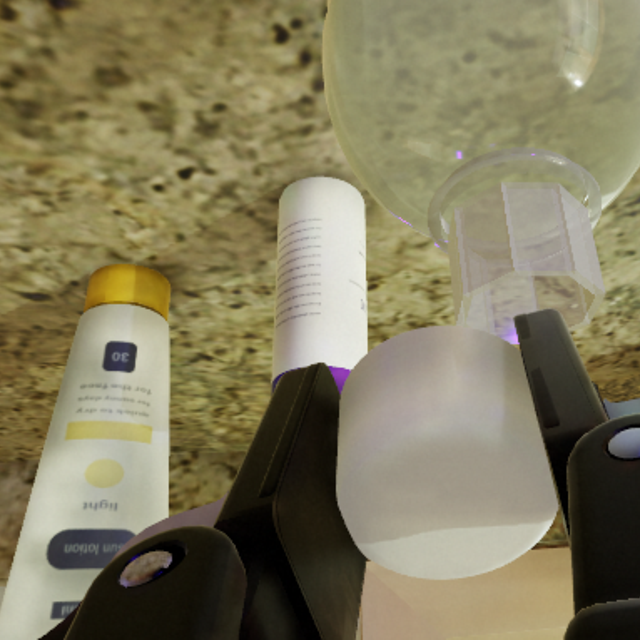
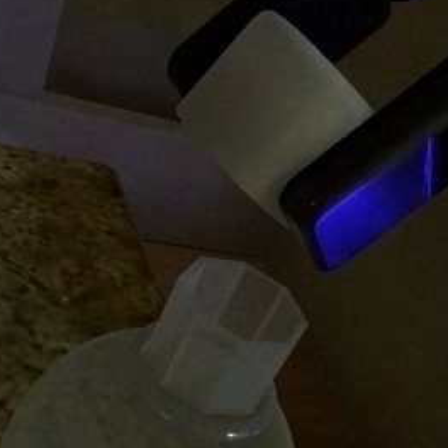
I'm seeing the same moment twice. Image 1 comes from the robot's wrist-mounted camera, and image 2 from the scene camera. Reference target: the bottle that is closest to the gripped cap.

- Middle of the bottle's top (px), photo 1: (530, 310)
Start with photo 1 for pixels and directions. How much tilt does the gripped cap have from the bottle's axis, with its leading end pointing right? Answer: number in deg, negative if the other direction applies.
-1
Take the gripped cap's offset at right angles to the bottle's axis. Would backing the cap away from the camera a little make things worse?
No
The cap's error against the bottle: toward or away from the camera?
Toward
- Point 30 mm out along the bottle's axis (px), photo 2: (339, 132)
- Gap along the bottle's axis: 14.1 mm
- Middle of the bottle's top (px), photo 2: (245, 301)
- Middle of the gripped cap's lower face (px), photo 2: (241, 172)
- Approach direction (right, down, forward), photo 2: [-0.37, 0.66, 0.66]
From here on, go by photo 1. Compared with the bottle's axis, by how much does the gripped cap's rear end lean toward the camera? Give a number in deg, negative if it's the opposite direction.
24
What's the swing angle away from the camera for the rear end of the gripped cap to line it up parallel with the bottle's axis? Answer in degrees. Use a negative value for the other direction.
24
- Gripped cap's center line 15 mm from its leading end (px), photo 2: (311, 96)
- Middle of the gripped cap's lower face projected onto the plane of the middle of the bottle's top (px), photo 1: (434, 318)
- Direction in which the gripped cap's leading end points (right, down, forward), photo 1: [-0.10, -0.56, 0.82]
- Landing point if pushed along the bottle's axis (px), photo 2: (207, 244)
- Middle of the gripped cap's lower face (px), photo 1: (442, 406)
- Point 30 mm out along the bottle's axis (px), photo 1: (562, 508)
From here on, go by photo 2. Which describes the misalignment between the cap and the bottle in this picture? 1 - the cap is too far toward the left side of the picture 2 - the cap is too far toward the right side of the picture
1
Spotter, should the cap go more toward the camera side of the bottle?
Yes
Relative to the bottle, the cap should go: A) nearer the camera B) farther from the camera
A
